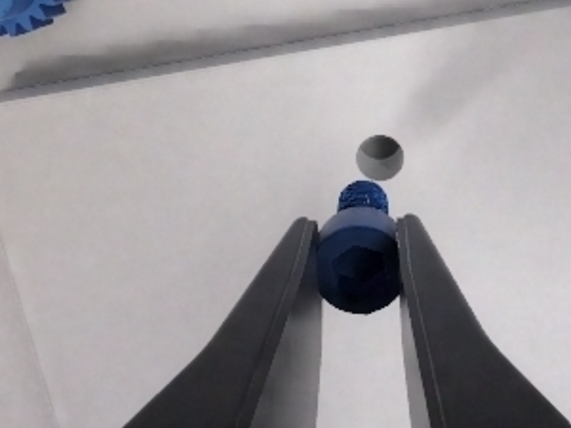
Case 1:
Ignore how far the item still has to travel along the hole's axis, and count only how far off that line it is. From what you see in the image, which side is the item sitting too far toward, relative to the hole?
The left
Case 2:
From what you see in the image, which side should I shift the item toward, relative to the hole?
The right
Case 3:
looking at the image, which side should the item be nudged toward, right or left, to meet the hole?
right
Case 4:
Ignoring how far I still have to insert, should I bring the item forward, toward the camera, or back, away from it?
I should bring it forward.
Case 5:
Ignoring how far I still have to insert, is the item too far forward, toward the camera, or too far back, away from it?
It's too far back.
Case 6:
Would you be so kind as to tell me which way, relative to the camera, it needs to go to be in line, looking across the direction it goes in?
Toward the camera
